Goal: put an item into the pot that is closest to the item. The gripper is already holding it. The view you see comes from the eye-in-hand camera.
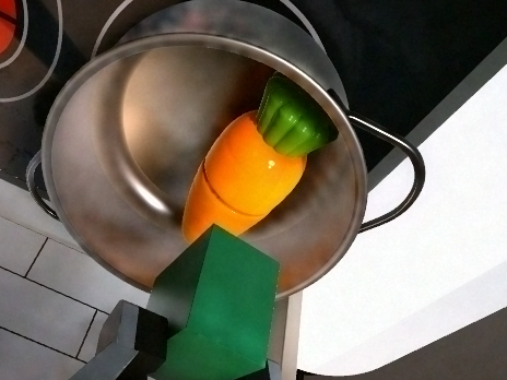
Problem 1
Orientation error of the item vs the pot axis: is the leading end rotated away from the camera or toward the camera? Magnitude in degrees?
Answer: 4° toward

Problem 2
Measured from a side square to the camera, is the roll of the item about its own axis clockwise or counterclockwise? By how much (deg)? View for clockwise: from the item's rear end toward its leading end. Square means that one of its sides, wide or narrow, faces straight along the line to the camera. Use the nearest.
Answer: 26° clockwise
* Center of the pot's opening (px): [191, 210]
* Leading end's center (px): [212, 271]
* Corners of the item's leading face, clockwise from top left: [155, 277], [213, 222], [280, 263], [212, 308]
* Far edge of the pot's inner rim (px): [170, 298]
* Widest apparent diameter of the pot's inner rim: 315 px
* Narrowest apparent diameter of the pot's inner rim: 252 px
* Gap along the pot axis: 27.6 mm
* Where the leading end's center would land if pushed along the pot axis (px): [226, 217]
